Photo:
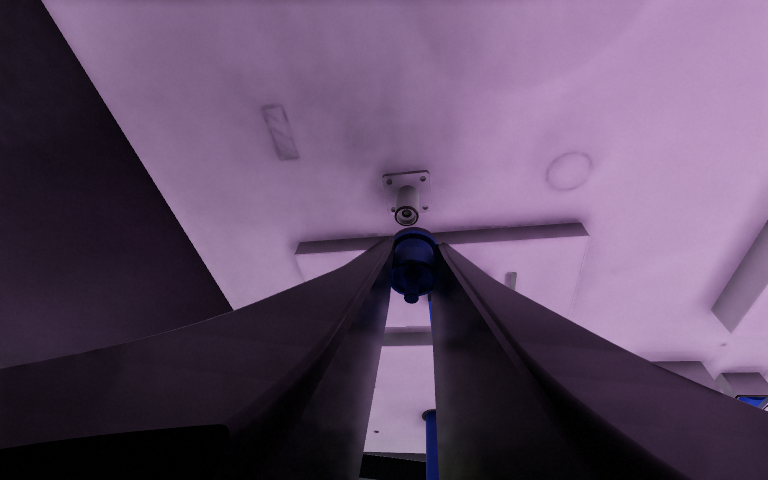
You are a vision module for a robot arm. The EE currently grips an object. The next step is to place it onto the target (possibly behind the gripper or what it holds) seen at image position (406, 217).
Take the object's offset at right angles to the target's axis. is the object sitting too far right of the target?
yes

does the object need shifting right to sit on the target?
no

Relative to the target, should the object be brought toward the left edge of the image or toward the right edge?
It should be brought toward the left edge.

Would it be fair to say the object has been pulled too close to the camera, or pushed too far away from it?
pulled
